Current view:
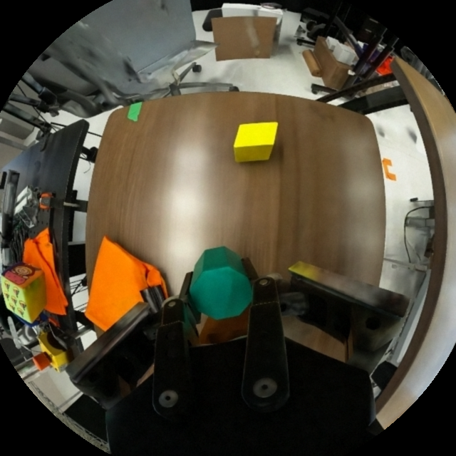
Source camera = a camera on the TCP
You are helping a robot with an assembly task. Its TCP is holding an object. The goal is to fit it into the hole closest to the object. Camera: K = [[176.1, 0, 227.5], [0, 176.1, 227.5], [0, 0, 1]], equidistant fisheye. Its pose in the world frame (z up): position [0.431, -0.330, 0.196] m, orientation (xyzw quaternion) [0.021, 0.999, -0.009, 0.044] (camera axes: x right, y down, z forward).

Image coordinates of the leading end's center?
(225, 301)
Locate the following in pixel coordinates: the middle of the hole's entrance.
(226, 344)
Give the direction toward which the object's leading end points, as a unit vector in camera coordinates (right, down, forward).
[0.19, 0.96, 0.22]
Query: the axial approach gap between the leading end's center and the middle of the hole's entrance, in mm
39
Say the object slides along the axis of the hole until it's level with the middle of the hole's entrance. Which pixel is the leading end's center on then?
(237, 341)
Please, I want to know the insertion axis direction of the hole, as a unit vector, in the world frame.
[-0.20, 0.98, 0.00]
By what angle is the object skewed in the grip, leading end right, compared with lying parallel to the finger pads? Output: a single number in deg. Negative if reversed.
-4
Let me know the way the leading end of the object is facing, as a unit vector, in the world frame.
[-0.13, 0.96, -0.25]
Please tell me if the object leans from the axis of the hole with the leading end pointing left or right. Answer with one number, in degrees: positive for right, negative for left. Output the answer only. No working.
-1
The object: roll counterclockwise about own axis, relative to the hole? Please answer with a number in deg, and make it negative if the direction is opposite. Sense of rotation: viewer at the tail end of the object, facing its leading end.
8
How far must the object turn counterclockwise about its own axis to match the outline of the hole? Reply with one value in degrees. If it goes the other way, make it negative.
-8
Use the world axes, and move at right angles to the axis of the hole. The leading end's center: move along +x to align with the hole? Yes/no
Yes
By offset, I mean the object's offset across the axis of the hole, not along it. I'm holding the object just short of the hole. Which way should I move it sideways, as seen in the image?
Left.
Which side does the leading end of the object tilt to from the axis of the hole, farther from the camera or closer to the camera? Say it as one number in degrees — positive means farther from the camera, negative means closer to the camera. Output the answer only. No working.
15
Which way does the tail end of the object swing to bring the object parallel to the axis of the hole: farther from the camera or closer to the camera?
Farther
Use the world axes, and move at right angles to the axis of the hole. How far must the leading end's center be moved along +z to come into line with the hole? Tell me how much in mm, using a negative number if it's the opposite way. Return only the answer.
2
